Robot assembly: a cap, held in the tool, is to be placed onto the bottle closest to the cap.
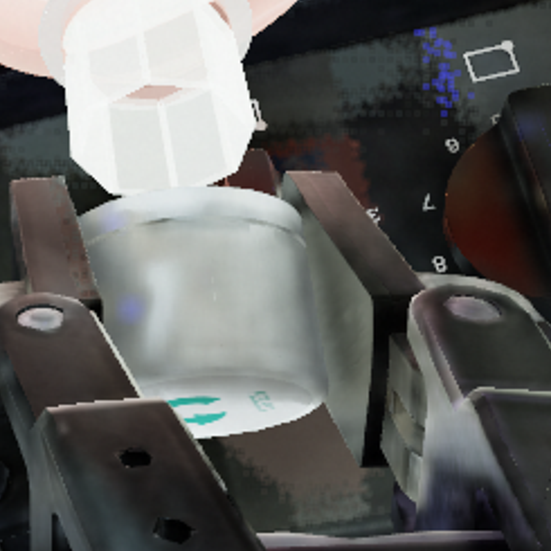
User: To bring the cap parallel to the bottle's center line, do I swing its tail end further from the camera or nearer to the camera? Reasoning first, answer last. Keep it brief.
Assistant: If it were straight, the cap would be seen about 52° from end-on
It's seen about 67° from end-on
Its tail end leans 67 - 52 = 15° further from the camera, so its leading end points nearer to the camera
Final answer: Nearer
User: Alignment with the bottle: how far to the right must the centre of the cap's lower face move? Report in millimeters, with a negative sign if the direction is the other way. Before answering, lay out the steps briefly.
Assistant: Leading end at (180, 233), bottle at (161, 141)
Gap along the axis ≈ 17.0 mm
Pushed straight on, it lands at (163, 139)
Its miss has a component of 2.7 px to the right
Scale that way ≈ 7.11 px/mm
Offset = 2.7 / 7.11 = 0.4 mm
Final answer: -0.4
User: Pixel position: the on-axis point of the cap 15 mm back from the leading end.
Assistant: (195, 344)
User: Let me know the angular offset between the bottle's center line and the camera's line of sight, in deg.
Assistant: 48°
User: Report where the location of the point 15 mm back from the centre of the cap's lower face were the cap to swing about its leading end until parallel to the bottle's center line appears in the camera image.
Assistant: (196, 329)
